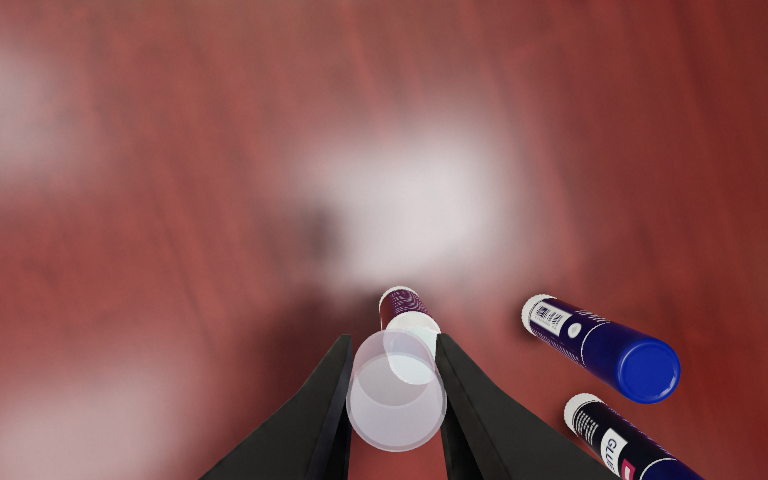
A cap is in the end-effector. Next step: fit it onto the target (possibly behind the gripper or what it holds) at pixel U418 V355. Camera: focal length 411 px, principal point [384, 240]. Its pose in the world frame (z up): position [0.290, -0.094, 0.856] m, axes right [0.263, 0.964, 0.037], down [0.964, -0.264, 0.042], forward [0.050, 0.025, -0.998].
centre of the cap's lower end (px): [393, 368]
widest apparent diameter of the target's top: 61 px
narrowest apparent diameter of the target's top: 58 px
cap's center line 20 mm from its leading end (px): [396, 395]
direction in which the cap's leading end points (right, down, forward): [0.00, -0.03, 1.00]
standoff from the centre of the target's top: 26.0 mm
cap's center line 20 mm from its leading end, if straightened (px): [398, 396]
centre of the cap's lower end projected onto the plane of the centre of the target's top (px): [389, 344]
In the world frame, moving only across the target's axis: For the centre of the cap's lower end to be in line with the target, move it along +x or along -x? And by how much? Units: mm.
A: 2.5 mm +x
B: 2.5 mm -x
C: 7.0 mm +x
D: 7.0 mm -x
C
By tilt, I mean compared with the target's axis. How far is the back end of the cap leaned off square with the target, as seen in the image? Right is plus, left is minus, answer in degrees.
-1.7°
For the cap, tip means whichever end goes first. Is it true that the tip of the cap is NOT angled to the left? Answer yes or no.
yes
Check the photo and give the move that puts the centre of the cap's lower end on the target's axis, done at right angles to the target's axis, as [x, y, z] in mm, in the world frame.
[7.0, 9.1, 0.0]
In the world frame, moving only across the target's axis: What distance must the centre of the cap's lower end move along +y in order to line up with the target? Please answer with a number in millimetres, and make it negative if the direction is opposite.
9.1
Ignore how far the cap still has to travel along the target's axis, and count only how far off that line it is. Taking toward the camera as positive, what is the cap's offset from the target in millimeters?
7.1 mm
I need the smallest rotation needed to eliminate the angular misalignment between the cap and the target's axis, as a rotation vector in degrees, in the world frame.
[-2, 1, 0]
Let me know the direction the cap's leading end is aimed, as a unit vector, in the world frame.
[0.02, 0.03, -1.00]
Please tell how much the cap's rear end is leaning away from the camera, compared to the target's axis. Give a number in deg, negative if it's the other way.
-1.2
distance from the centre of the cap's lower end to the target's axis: 11.5 mm
